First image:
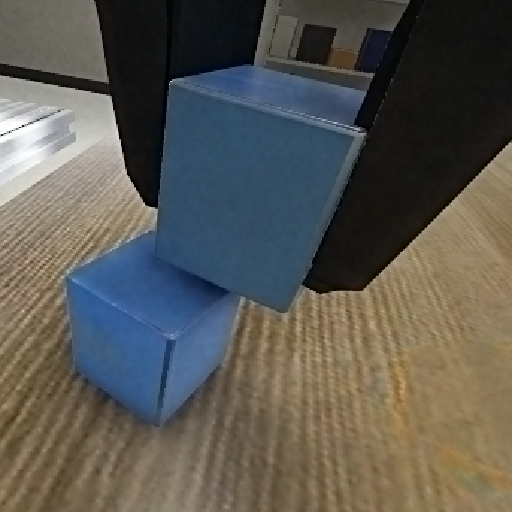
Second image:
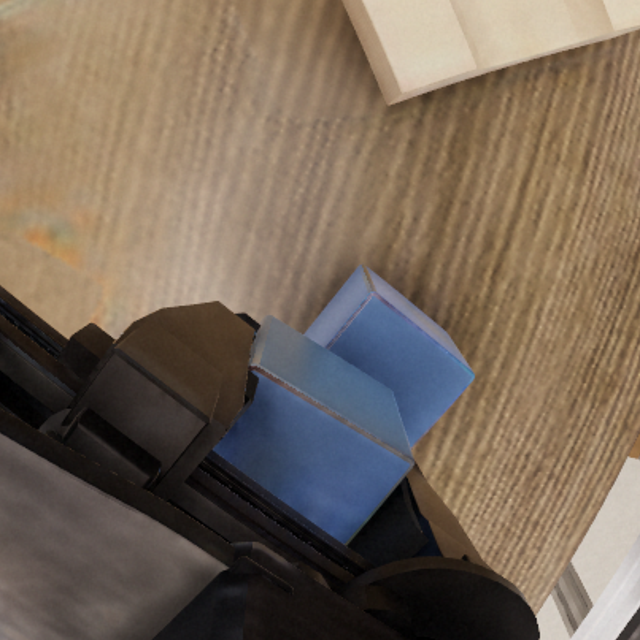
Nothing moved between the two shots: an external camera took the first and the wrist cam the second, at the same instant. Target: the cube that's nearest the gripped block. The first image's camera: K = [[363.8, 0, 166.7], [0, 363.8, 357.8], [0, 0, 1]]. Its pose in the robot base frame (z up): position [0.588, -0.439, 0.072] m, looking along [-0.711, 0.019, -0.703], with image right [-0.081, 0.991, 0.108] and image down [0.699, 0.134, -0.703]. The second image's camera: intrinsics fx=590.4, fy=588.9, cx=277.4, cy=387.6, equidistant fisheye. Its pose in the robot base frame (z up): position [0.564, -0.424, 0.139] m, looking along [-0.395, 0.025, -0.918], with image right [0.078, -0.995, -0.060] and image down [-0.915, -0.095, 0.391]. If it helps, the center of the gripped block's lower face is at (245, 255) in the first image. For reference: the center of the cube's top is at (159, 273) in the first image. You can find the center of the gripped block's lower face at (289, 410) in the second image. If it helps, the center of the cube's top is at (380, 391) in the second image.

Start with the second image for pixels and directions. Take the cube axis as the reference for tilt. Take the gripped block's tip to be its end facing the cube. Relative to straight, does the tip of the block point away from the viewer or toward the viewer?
away
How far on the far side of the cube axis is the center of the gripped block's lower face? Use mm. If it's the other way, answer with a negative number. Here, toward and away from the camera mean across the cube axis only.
0.5
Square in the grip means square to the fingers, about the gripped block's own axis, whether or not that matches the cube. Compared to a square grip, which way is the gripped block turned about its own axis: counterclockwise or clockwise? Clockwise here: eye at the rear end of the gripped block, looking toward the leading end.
Counterclockwise
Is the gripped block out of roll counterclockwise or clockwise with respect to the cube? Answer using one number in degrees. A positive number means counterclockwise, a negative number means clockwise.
5
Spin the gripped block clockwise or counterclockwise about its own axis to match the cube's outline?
Clockwise
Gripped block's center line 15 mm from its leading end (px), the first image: (267, 184)
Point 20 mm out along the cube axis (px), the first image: (169, 176)
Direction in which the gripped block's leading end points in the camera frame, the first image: [-0.11, 0.68, 0.73]
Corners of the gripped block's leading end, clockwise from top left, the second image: (264, 309), (394, 390), (312, 498), (189, 428)
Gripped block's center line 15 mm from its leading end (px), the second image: (286, 444)
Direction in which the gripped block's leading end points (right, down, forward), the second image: [0.06, -0.36, 0.93]
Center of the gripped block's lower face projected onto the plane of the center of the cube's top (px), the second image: (290, 399)
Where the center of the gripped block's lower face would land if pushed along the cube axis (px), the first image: (240, 275)
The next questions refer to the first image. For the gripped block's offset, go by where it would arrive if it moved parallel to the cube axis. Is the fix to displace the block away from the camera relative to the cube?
No
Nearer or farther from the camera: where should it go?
nearer
